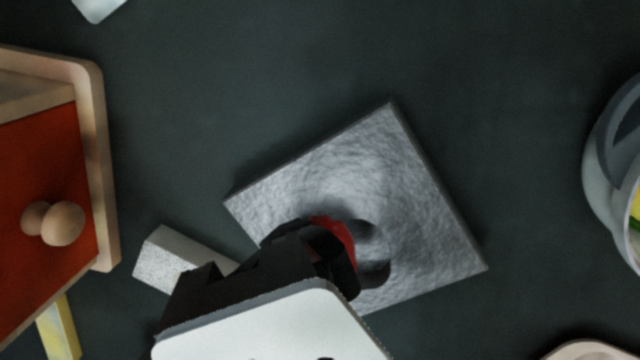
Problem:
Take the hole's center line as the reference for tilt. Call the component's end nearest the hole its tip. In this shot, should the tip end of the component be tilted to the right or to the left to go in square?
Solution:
It should be tilted to the right.
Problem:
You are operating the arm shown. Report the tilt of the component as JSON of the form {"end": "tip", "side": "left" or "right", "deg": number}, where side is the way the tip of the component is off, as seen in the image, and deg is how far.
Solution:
{"end": "tip", "side": "left", "deg": 7}
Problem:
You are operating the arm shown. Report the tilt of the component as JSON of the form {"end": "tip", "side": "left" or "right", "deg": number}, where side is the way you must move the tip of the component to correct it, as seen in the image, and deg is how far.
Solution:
{"end": "tip", "side": "right", "deg": 7}
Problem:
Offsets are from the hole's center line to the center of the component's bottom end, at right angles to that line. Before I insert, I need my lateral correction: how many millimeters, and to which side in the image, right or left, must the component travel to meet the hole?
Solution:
20.3 mm, right
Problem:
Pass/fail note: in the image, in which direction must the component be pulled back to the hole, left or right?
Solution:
Right
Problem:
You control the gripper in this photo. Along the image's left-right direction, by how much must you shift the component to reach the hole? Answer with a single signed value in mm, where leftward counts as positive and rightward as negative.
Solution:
-20.3 mm
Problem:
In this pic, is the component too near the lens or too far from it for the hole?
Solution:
Too near
